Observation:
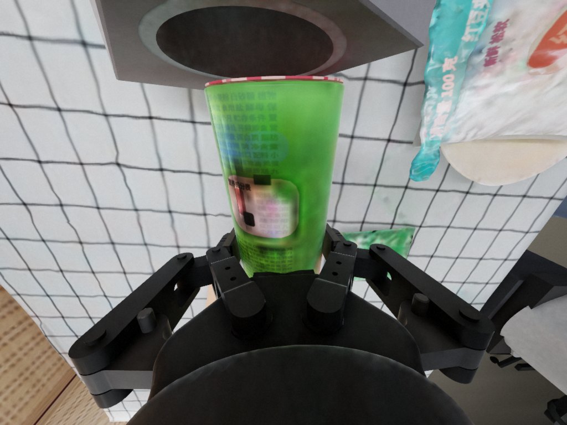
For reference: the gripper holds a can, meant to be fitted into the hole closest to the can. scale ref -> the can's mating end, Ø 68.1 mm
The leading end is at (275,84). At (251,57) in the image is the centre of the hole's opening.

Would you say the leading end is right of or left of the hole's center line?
Right

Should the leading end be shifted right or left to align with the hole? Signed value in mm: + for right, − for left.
-10.4

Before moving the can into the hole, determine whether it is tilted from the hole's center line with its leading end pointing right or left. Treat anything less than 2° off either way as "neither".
neither

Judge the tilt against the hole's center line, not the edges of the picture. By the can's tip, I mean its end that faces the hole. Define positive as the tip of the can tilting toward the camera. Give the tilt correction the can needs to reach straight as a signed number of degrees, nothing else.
-7.2

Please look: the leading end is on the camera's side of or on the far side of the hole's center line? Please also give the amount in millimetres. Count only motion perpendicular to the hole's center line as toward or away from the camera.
Far side, 9.0 mm
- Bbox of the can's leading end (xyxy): [204, 75, 344, 89]
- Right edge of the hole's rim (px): (329,58)
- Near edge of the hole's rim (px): (240,5)
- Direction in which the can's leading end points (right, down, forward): [-0.03, -0.85, -0.53]
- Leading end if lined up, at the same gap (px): (252,79)
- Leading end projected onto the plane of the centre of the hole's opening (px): (274,65)
